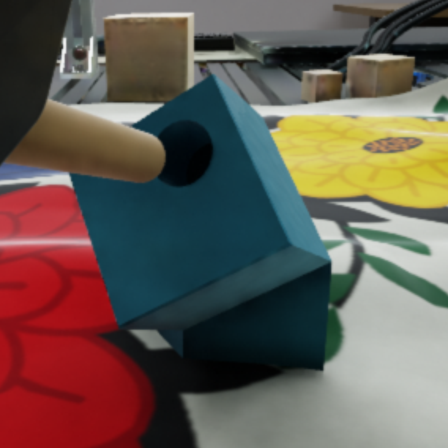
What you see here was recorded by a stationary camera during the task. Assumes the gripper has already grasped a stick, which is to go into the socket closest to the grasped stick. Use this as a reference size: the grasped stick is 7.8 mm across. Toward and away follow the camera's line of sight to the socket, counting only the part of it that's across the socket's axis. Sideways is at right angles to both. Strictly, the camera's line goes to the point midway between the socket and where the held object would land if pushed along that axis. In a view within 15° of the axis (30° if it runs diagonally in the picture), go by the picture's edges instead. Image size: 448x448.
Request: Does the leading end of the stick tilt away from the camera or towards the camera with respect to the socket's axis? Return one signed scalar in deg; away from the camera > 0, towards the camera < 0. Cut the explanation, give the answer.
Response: 10.8

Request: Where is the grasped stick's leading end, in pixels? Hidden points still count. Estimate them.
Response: (143, 158)

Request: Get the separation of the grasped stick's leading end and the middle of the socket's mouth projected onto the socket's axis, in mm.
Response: 15.2 mm

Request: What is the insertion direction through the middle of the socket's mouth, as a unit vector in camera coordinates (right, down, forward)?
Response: [0.49, 0.19, 0.85]

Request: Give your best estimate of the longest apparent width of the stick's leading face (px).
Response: 50 px

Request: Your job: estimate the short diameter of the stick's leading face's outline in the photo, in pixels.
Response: 46 px

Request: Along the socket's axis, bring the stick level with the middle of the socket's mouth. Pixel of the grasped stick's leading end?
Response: (186, 178)

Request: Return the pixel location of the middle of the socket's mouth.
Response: (181, 153)

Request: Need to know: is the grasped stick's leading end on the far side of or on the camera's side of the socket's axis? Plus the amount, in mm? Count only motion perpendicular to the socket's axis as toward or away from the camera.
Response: Camera's side, 3.4 mm

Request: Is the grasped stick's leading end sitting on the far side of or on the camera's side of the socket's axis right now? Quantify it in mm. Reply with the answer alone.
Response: Camera's side, 3.4 mm

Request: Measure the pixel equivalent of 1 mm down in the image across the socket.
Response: 5.6

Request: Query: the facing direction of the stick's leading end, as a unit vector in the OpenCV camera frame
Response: [0.38, 0.03, 0.92]

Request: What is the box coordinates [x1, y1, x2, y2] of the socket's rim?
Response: [150, 120, 212, 187]

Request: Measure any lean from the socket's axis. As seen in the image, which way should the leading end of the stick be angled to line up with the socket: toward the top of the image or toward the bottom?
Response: bottom

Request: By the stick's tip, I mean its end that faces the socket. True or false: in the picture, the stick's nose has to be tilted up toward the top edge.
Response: False

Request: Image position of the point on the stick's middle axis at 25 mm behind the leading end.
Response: (62, 138)
